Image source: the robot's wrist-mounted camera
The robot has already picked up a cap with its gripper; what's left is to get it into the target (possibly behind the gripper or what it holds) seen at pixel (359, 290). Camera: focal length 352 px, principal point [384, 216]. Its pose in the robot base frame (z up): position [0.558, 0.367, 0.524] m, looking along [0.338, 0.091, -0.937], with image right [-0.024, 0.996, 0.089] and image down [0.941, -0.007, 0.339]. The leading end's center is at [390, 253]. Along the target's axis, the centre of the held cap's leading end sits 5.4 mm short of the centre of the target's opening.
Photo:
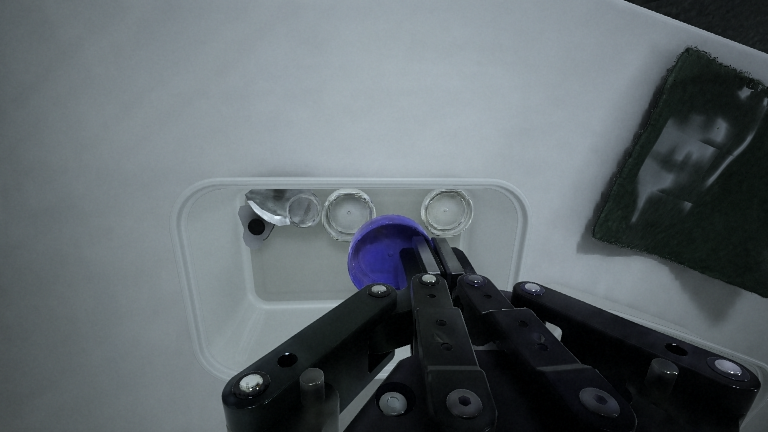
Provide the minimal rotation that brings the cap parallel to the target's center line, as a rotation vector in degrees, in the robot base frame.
[-1, 1, 0]
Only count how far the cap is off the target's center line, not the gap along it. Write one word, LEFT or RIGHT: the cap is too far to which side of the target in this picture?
RIGHT
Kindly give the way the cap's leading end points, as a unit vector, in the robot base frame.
[0.01, 0.02, -1.00]
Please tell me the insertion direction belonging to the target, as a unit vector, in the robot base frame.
[0.00, 0.00, -1.00]
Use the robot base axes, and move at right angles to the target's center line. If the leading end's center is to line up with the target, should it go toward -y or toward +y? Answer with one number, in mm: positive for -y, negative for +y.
14.3
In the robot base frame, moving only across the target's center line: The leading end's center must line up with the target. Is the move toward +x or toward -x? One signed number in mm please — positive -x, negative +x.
-23.3
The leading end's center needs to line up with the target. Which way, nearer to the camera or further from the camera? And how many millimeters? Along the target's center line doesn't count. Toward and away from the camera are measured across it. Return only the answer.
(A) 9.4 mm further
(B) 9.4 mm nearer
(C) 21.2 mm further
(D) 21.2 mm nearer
C
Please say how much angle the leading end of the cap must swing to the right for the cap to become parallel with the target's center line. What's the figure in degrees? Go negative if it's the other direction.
-1
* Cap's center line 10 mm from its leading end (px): [392, 262]
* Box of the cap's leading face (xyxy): [348, 213, 431, 289]
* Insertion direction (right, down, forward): [-0.09, -0.34, 0.94]
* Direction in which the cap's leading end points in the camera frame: [-0.07, -0.33, 0.94]
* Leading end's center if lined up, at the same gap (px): [360, 296]
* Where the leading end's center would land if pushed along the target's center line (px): [389, 248]
